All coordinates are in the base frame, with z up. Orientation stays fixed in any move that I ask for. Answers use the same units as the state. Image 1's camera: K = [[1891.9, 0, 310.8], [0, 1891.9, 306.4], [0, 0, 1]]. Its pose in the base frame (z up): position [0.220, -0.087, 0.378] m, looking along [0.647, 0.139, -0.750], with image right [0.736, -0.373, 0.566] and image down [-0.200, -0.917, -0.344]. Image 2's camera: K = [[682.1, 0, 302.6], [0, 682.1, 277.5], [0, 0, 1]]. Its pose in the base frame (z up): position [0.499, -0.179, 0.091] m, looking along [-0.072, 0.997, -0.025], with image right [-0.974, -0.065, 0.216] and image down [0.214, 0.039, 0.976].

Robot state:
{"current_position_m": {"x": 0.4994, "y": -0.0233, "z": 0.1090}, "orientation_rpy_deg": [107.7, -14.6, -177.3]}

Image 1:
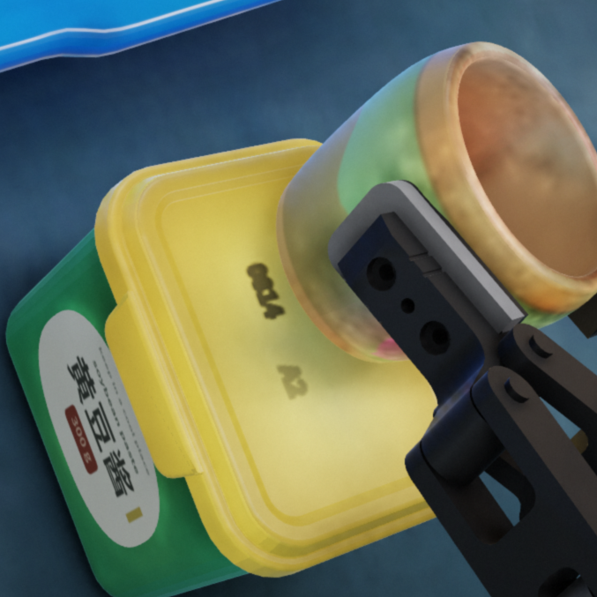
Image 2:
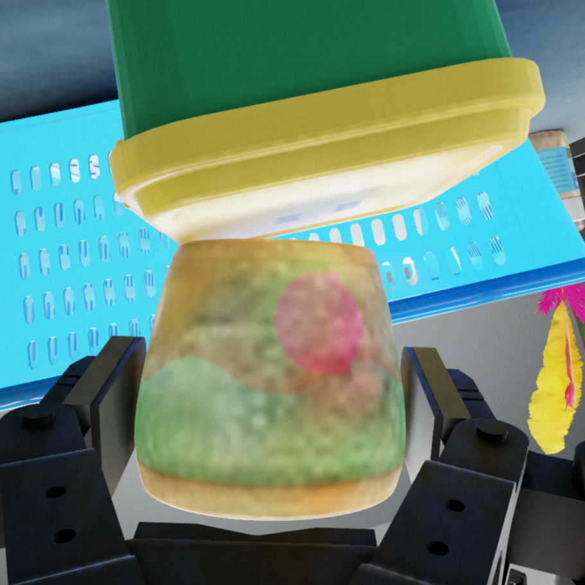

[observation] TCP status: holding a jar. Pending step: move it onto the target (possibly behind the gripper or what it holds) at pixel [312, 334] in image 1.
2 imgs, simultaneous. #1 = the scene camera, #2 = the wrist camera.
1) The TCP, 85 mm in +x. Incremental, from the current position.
{"x": 0.0850, "y": 0.0000, "z": 0.0000}

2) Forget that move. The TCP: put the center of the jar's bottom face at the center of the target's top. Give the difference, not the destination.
{"x": -0.0111, "y": -0.0110, "z": -0.0050}
